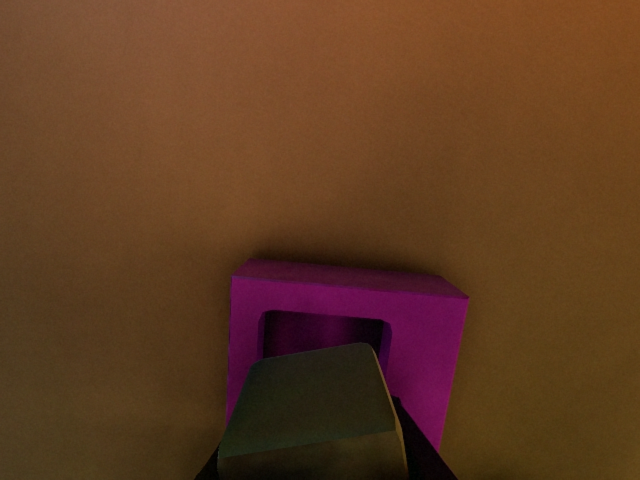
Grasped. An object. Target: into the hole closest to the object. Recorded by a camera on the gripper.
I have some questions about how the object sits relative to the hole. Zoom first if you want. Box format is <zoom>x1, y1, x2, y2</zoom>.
<zoom>200, 170, 510, 480</zoom>
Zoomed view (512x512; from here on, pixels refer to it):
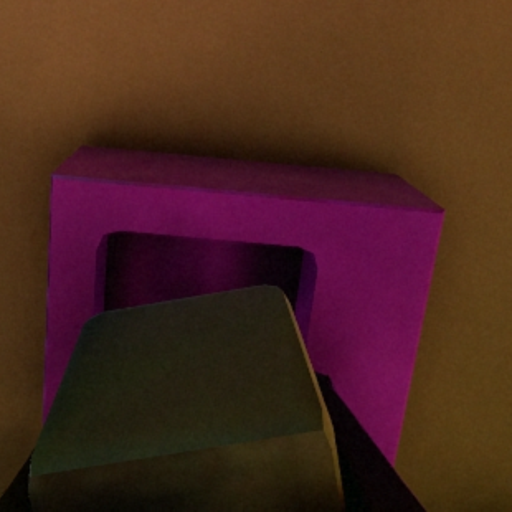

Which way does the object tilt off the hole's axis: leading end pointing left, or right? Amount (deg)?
1° left

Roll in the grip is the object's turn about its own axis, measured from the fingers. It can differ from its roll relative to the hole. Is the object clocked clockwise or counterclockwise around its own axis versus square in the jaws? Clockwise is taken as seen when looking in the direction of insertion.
Counterclockwise

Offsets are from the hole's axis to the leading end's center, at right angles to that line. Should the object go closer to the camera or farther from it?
Closer

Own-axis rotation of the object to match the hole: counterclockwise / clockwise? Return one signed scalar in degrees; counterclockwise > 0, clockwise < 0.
-16

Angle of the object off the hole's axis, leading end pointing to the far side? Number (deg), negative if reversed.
0

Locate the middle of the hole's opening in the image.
[199, 338]

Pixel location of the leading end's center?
[200, 379]

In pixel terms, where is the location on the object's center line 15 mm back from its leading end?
[200, 444]

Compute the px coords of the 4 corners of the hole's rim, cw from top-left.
[97, 228], [320, 248], [292, 439], [87, 421]

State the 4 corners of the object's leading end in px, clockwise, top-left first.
[87, 310], [279, 278], [306, 444], [127, 472]

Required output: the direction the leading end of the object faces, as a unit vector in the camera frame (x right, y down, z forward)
[0.00, -0.17, 0.98]

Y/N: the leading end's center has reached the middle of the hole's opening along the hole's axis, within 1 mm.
No

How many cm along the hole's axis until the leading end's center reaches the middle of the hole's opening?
0.35 cm

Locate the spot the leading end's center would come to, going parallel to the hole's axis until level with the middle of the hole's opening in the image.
[200, 366]

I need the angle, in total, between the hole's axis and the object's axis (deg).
1
